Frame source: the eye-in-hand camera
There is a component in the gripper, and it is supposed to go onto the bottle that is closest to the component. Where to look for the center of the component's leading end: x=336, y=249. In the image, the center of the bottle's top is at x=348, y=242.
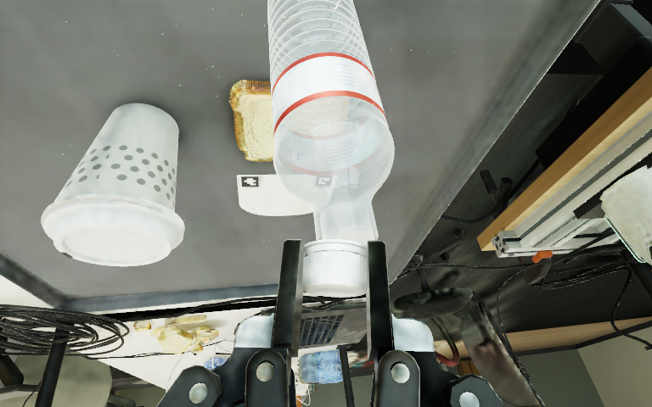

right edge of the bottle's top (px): x=374, y=238
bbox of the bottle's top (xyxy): [323, 229, 374, 253]
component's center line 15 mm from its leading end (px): x=335, y=287
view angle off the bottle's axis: 64°
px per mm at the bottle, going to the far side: 1.0
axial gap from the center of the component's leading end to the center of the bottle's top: 6.7 mm
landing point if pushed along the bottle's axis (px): x=334, y=234
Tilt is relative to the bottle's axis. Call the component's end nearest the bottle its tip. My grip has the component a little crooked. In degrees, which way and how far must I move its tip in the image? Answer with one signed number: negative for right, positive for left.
10°
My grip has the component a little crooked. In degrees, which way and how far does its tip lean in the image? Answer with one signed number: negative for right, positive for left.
-10°
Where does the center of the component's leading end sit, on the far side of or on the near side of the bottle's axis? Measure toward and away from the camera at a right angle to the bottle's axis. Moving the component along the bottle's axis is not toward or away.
near side
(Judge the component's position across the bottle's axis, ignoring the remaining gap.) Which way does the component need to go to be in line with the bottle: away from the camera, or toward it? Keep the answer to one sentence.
It needs to go away from the camera.
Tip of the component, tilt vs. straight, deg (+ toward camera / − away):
6°
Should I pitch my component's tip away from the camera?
Yes.
